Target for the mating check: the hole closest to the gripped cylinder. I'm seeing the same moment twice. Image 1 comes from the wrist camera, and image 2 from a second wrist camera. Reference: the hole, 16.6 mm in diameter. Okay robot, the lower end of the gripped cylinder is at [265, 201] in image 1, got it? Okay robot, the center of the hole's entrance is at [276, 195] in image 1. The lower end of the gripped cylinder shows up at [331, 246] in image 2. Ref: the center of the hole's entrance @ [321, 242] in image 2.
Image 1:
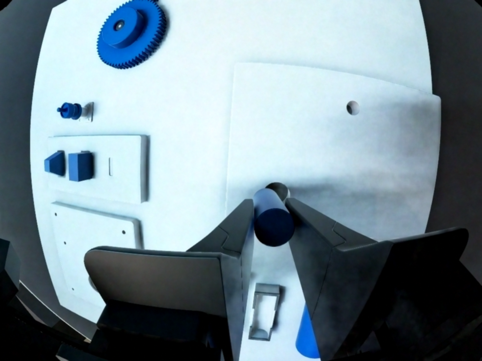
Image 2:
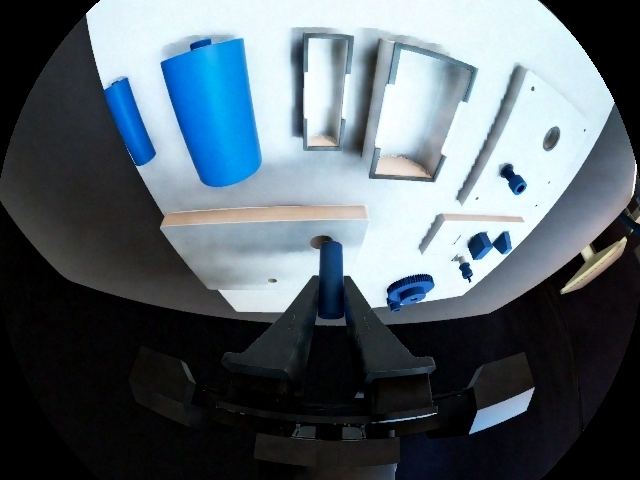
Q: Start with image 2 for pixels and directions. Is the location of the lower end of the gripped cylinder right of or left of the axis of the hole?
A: right
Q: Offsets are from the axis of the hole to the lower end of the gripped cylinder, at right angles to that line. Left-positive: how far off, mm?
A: -6 mm
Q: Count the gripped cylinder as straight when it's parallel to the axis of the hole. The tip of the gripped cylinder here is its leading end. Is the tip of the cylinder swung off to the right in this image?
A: Yes.
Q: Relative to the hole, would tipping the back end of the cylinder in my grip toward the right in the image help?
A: Yes
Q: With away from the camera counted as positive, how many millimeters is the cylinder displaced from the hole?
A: -2 mm
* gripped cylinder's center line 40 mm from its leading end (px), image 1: [272, 221]
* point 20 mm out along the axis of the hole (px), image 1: [277, 204]
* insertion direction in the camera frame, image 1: [0.12, -0.16, 0.98]
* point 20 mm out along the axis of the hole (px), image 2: [323, 267]
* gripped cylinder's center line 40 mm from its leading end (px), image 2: [331, 302]
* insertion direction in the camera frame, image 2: [-0.06, -0.80, 0.59]
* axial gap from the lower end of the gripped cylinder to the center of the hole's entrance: 5 mm
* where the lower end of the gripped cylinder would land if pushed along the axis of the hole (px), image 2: [330, 240]
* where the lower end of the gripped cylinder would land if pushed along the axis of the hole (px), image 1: [265, 199]
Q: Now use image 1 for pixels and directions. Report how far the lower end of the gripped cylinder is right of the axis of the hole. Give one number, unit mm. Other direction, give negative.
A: -6
